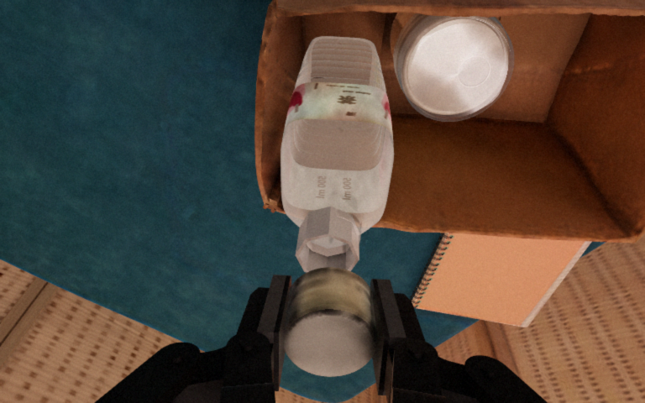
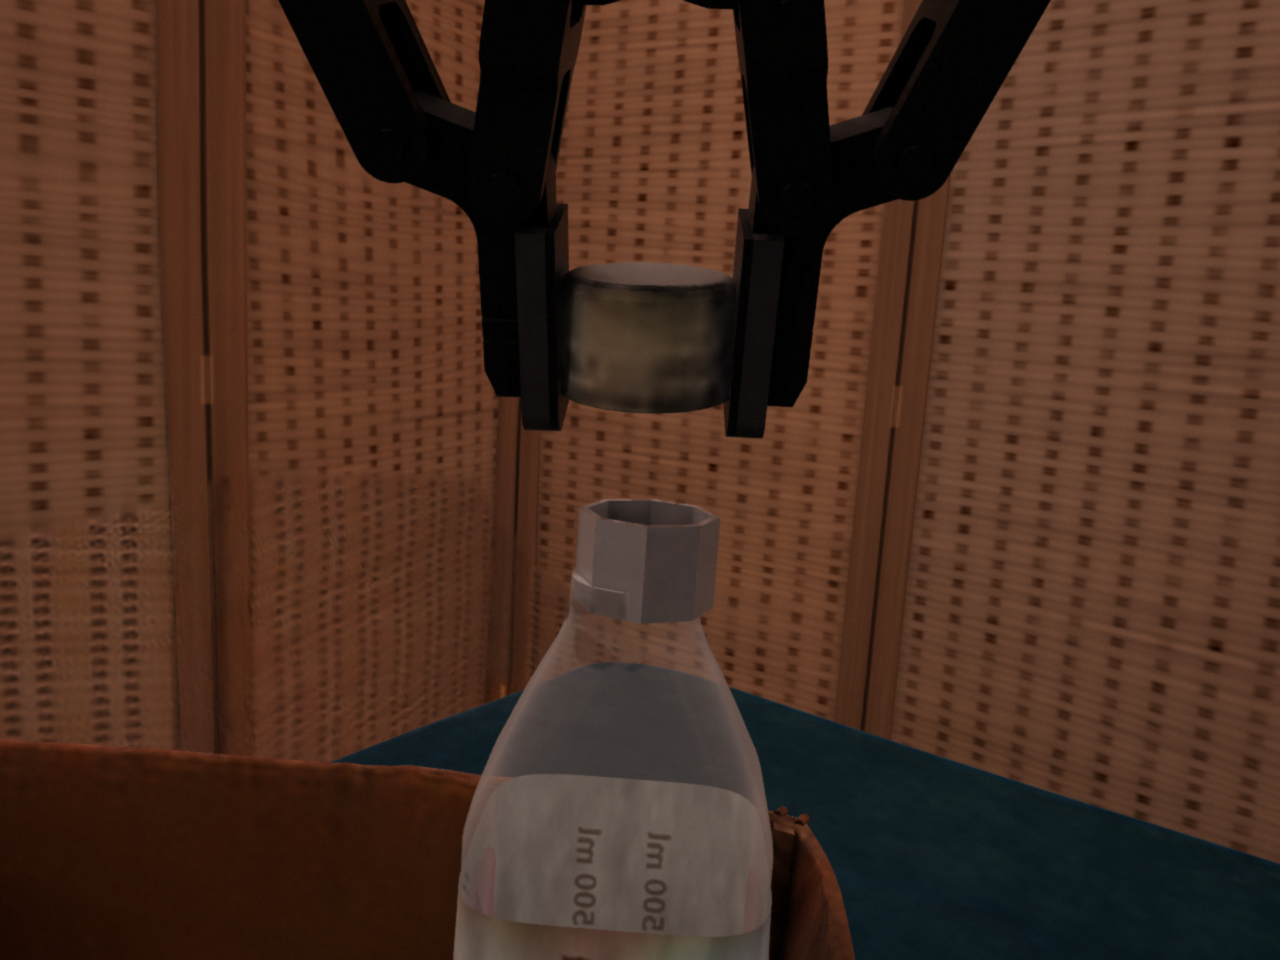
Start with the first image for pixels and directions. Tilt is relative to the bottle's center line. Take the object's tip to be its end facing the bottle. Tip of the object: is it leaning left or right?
Left.
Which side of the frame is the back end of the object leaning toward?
Right
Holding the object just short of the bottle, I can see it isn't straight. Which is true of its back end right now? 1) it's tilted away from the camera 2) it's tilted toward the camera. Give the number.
2
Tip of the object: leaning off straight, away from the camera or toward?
Away
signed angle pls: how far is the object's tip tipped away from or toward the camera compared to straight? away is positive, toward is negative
+10°
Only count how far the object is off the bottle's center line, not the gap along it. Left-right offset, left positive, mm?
-2 mm
